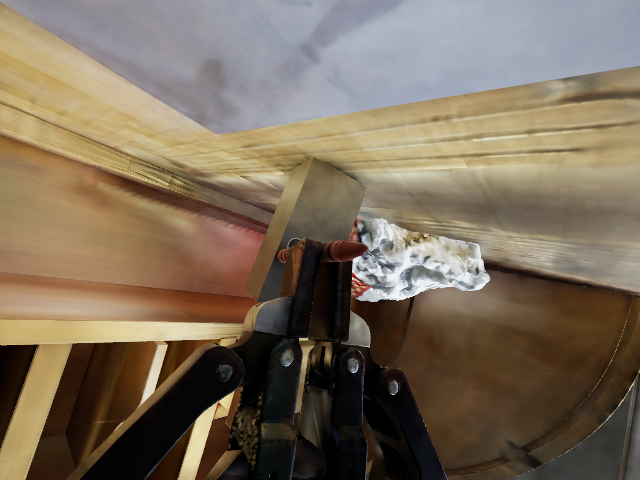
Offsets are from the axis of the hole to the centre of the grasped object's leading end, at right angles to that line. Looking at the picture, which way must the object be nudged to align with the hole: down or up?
Up

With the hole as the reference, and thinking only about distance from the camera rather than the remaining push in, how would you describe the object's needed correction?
Further from the camera

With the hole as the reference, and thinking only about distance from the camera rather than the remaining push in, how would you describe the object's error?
Closer to the camera than the target

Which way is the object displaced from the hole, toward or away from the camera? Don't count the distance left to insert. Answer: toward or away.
toward

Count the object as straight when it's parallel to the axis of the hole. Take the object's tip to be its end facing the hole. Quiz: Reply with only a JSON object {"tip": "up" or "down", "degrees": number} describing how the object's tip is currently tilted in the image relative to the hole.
{"tip": "down", "degrees": 5.4}
